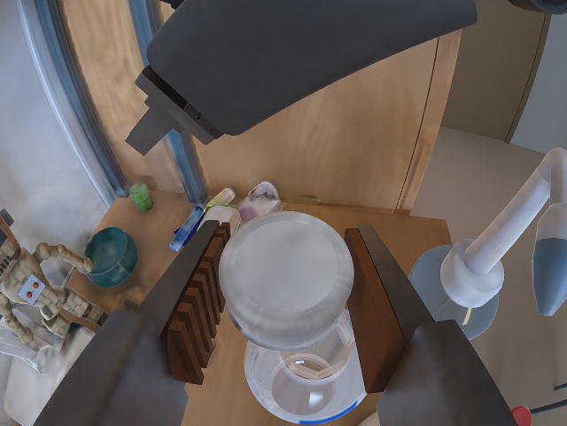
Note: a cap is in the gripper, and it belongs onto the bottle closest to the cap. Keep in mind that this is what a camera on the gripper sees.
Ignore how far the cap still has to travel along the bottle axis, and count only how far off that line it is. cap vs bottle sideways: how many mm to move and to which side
9.9 mm, right

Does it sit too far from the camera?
Yes.

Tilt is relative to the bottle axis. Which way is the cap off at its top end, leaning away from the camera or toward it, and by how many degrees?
Toward the camera, 4.3°

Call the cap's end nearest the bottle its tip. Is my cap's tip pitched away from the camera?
Yes.

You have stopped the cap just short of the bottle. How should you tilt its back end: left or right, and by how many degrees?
Left, 3.3°

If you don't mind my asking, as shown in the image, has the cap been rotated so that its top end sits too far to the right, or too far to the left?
Its top end sits 3.3° too far to the right.
